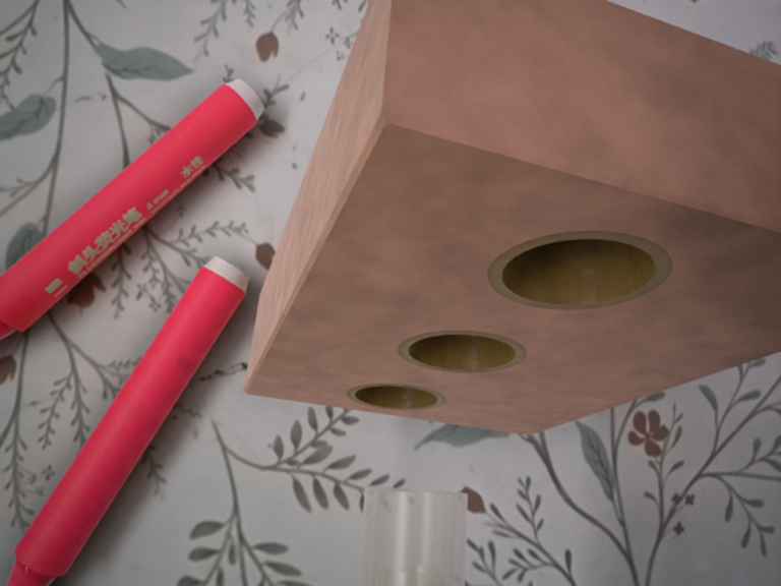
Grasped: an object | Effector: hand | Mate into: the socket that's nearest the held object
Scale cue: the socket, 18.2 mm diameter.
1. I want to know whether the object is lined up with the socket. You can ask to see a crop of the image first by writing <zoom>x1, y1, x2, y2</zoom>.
<zoom>160, 166, 580, 586</zoom>
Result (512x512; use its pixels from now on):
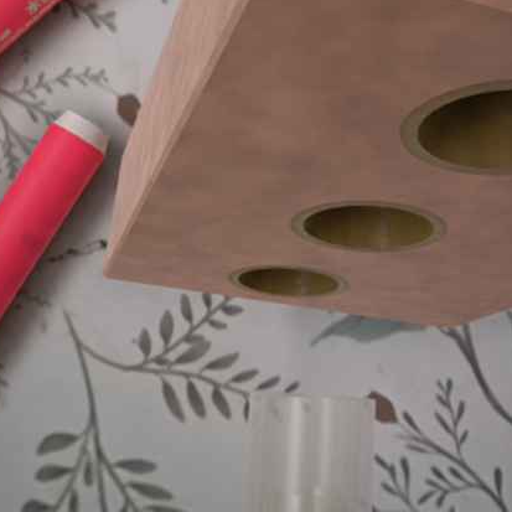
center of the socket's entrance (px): (367, 228)
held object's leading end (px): (312, 394)
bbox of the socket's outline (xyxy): [303, 205, 434, 248]
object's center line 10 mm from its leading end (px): (308, 483)
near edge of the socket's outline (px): (370, 205)
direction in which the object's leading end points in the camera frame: [0.06, -0.96, 0.29]
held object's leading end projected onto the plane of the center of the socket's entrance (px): (321, 212)
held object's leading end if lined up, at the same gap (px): (364, 403)
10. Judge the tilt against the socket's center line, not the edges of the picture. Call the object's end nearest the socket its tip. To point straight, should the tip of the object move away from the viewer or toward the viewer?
away
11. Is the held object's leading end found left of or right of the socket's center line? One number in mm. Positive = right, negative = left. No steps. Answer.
-6.4
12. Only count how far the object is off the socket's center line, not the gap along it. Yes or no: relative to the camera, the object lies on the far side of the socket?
No
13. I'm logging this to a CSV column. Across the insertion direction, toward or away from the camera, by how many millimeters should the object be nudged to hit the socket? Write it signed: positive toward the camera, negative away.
-5.9
